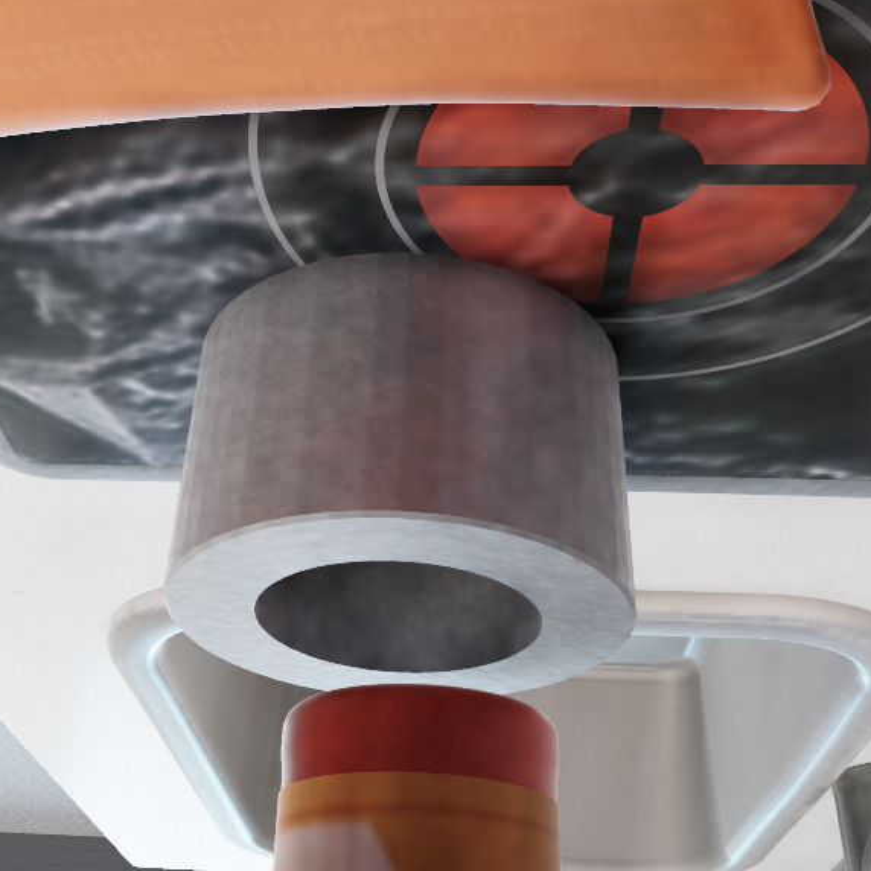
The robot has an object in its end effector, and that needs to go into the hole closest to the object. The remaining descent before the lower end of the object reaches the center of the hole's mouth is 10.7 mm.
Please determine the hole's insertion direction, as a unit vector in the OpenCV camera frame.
[0.06, -0.80, 0.60]

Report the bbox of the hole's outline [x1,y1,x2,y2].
[255, 560, 542, 672]

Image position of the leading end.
(420, 716)

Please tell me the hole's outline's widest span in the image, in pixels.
288 px

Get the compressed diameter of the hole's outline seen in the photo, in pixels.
111 px

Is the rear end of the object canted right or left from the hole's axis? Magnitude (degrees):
0 deg

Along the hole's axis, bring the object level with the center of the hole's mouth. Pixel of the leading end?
(423, 634)

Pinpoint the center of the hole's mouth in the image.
(397, 621)

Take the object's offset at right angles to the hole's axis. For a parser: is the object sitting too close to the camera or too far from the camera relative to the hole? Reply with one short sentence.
It is too far from the camera.

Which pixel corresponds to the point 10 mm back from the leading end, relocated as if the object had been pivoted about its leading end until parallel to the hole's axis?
(418, 799)

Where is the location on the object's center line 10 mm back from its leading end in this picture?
(418, 800)

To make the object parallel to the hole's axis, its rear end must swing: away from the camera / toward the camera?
Toward

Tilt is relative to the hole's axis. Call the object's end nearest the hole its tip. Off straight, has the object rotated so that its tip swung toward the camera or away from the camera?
Toward the camera
